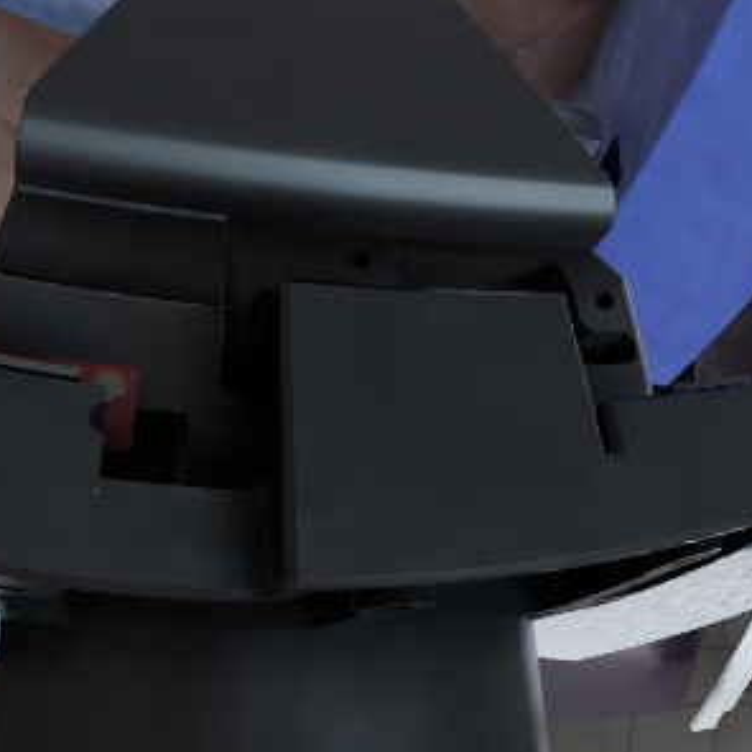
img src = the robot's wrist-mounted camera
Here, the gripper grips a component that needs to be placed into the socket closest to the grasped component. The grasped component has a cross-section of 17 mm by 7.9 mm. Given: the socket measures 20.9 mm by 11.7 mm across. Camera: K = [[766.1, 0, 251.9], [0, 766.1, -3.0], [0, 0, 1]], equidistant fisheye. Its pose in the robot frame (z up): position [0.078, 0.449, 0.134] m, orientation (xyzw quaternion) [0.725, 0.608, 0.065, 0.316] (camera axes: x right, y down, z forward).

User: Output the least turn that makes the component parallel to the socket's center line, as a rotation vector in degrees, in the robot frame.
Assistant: [2, -1, 7]

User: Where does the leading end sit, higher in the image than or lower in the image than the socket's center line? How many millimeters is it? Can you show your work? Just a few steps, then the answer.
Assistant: Leading end at (580, 159), socket at (596, 194)
Gap along the axis ≈ 3.8 mm
Pushed straight in, it lands at (598, 163)
Its miss has a component of 29.9 px up in the image
Scale that way ≈ 5.52 px/mm
Offset = 29.9 / 5.52 = 5.4 mm
Final answer: 5.4 mm higher

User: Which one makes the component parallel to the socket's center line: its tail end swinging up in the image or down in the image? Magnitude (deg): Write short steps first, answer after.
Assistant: Leading end at (580, 159)
10 mm back along its center line: (532, 143)
If it were straight, that would be at (530, 146)
The difference has a component of 3.6 px up in the image
At about 5.53 px/mm, that's 3.6 / 5.53 = 0.7 mm
Its tail end leans asin(0.7 / 10) = 4° that way, so its leading end points down in the image
Final answer: 4° down

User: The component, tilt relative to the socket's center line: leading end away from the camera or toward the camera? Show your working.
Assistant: If it were straight, the component would be seen about 74° from end-on
It's seen about 68° from end-on
Its tail end leans 74 - 68 = 6° toward the camera, so its leading end points away from the camera
Final answer: Away

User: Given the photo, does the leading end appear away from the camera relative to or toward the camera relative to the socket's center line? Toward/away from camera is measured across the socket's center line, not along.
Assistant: Away

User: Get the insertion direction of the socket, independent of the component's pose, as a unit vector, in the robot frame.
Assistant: [0.36, 0.93, 0.00]

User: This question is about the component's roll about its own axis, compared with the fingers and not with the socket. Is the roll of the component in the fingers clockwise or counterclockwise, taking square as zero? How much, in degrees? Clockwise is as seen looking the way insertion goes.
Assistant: 0°
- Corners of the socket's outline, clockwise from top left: (617, 131), (621, 178), (575, 253), (575, 206)
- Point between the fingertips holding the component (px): (251, 37)
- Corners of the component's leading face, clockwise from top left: (600, 112), (604, 142), (559, 203), (558, 173)
